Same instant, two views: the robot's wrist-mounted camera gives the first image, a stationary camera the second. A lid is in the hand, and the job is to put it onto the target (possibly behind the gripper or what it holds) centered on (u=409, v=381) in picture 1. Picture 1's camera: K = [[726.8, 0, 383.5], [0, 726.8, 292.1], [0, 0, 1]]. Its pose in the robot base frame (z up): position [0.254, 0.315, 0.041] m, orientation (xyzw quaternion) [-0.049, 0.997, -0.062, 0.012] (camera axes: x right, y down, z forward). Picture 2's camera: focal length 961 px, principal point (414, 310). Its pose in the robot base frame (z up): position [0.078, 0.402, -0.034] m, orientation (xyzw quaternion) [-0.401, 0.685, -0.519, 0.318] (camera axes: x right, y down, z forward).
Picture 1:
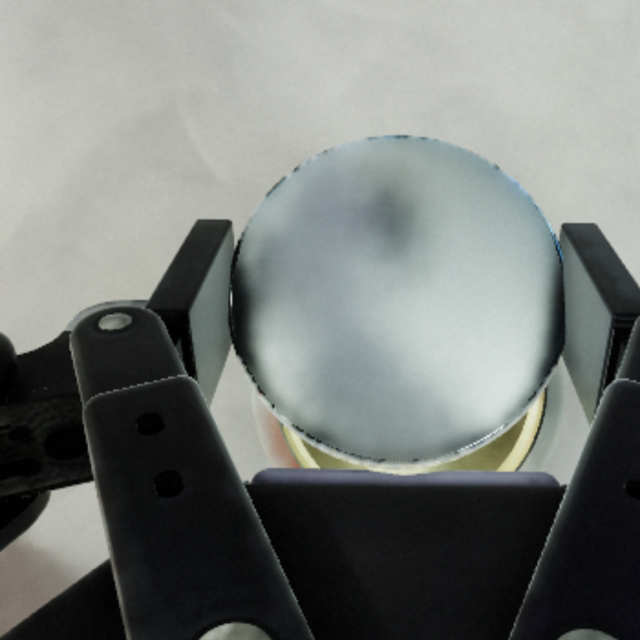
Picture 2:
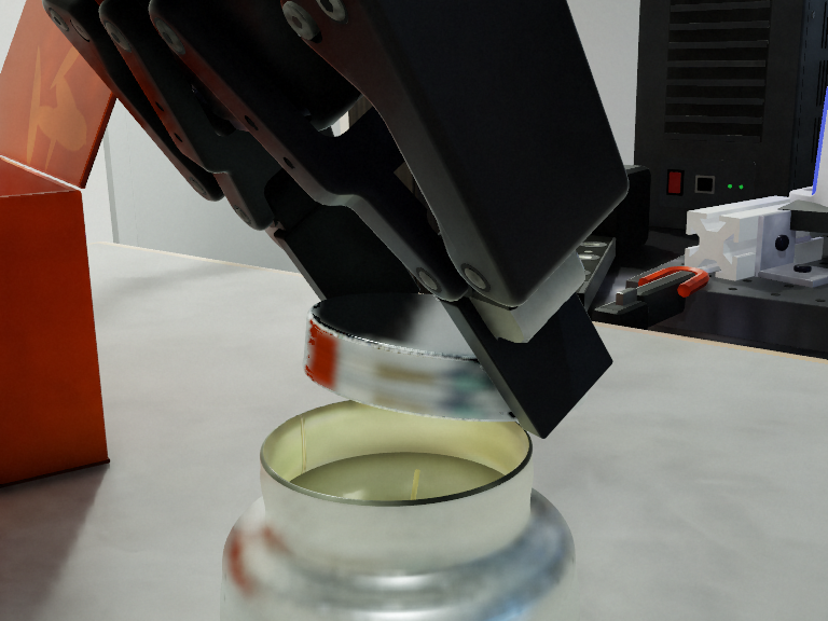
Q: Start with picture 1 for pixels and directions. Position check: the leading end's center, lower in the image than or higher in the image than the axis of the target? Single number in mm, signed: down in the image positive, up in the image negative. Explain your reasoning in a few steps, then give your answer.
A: Leading end at (397, 306), target at (409, 381)
Gap along the axis ≈ 11.3 mm
Pushed straight on, it lands at (397, 311)
Its miss has a component of 69.6 px up in the image
Scale that way ≈ 4.66 px/mm
Offset = 69.6 / 4.66 = 14.9 mm
So: -14.9
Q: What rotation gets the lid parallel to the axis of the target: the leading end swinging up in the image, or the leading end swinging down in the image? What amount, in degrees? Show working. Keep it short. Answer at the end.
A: Leading end at (397, 306)
10 mm back along its center line: (398, 293)
If it were straight, that would be at (397, 300)
The difference has a component of 6.9 px up in the image
At about 5.31 px/mm, that's 6.9 / 5.31 = 1.3 mm
Its back end leans asin(1.3 / 10) = 7° that way, so its leading end points down in the image
So: 7 deg up
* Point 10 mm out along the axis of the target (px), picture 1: (410, 381)
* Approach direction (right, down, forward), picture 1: [0.02, 0.12, 0.99]
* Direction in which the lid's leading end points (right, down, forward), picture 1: [0.00, 0.25, 0.97]
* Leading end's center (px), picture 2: (444, 376)
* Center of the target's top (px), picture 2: (396, 442)
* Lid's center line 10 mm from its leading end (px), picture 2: (449, 333)
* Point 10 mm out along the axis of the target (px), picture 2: (395, 399)
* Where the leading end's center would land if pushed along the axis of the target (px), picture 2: (445, 423)
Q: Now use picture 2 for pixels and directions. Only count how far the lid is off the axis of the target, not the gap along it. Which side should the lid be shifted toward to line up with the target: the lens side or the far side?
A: the lens side
